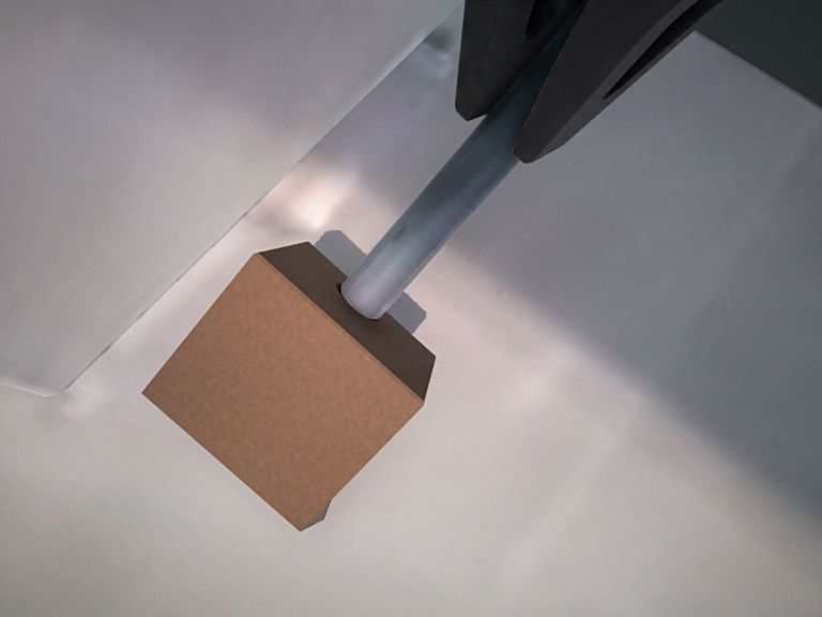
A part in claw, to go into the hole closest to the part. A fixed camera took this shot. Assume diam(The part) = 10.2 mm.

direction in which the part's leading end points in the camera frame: [-0.65, 0.72, 0.24]

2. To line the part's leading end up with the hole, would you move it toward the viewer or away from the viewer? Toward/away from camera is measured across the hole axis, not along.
away

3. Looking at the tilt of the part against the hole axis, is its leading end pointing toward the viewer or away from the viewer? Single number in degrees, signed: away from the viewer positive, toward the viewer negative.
1
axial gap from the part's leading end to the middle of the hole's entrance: 1 mm
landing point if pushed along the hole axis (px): [354, 308]
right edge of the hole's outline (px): [379, 320]
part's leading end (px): [358, 304]
